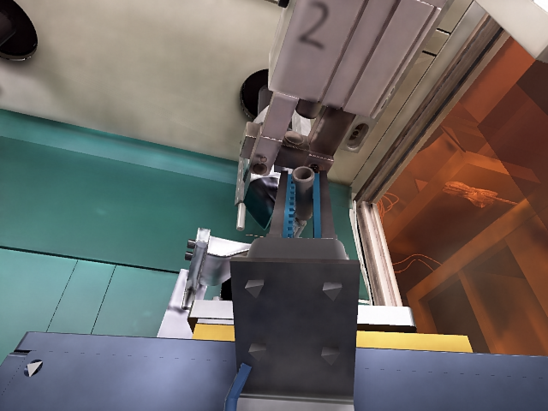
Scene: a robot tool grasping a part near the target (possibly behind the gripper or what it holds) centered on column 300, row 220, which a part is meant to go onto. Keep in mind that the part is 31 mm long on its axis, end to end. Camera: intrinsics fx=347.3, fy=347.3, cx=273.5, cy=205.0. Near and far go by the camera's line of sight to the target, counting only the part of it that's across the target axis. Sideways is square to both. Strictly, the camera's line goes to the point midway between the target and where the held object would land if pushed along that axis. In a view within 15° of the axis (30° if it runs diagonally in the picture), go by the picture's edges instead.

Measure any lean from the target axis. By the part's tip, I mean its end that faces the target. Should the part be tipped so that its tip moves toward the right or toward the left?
Its tip should move toward the left.
